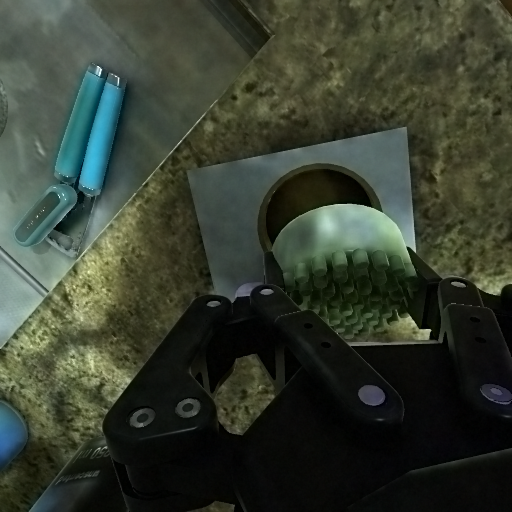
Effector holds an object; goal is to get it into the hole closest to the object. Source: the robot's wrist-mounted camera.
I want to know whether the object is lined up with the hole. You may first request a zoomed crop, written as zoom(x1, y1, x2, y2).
zoom(210, 100, 490, 380)
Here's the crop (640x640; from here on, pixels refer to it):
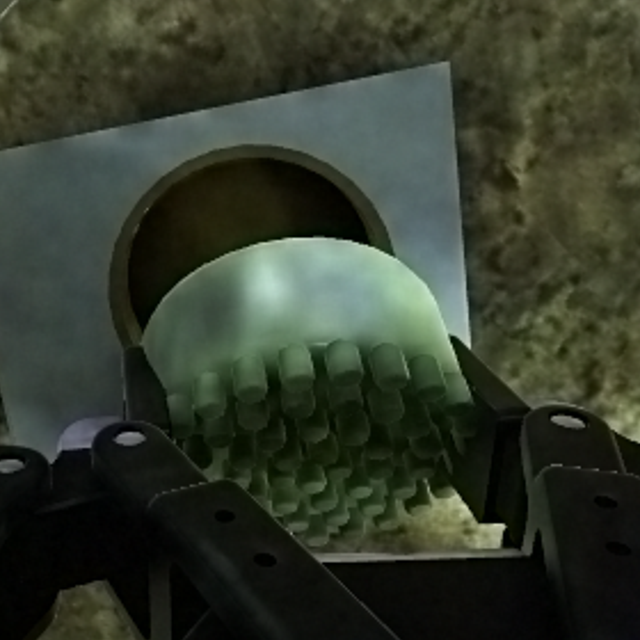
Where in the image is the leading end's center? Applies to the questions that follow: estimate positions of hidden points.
[282, 333]
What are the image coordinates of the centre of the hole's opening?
[248, 291]
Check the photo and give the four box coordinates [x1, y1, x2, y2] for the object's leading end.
[145, 231, 424, 412]
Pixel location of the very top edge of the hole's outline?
[255, 157]
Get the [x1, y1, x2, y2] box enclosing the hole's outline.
[120, 157, 383, 412]
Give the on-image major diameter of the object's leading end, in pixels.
283
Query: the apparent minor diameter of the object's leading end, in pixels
175
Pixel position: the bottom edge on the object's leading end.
[260, 412]
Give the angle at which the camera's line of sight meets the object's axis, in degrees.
51.0
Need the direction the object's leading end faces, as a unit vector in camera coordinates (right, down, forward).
[-0.01, -0.78, 0.63]
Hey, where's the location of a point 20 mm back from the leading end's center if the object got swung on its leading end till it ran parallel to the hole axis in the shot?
[288, 361]
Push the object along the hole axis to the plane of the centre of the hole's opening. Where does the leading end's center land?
[276, 309]
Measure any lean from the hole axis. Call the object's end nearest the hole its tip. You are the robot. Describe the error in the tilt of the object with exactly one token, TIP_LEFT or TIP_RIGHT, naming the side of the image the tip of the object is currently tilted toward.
TIP_LEFT
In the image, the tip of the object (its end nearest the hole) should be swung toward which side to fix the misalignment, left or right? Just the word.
right
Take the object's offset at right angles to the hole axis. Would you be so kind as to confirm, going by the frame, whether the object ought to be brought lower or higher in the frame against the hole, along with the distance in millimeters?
Higher, 4 mm
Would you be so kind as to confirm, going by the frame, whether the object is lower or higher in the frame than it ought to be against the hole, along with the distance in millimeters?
Lower, 4 mm
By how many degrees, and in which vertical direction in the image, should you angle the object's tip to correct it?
34.4° down
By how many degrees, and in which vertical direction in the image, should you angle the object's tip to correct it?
34.4° down
